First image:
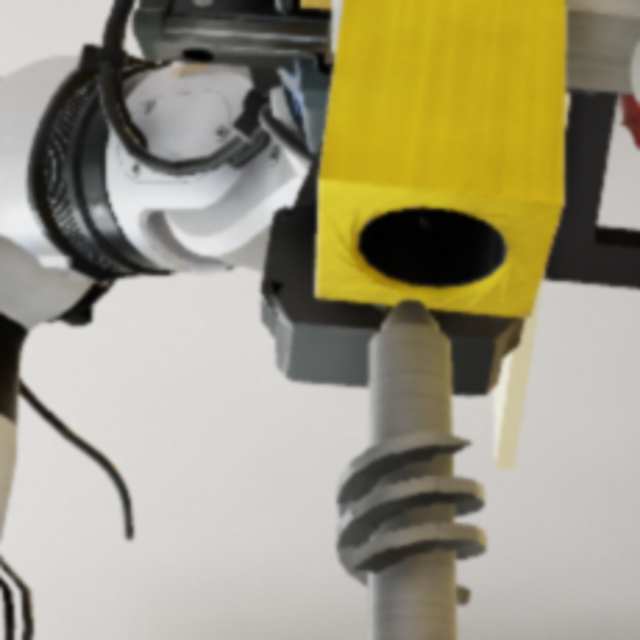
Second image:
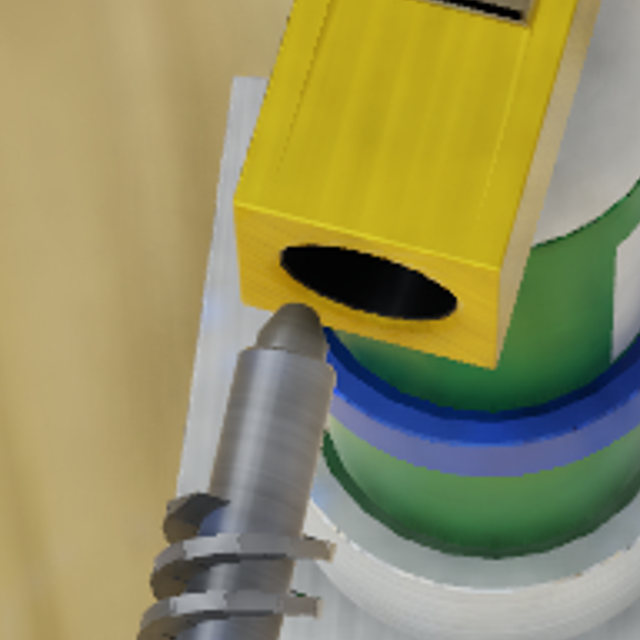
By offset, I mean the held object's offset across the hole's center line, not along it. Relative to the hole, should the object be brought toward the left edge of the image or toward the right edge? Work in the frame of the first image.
It should be brought toward the right edge.

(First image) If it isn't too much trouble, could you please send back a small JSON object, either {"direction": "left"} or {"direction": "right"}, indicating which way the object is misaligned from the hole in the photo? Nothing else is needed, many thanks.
{"direction": "left"}

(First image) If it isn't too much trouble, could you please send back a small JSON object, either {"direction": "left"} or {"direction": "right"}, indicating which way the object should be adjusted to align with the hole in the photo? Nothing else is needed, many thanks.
{"direction": "right"}

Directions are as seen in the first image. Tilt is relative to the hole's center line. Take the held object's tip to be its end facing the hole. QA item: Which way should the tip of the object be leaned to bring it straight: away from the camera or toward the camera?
The tip should be leaned 4° toward the camera.

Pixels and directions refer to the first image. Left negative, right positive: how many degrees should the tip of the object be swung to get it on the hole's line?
4°

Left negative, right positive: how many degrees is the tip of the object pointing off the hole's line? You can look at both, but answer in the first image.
-4°

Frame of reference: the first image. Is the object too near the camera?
No
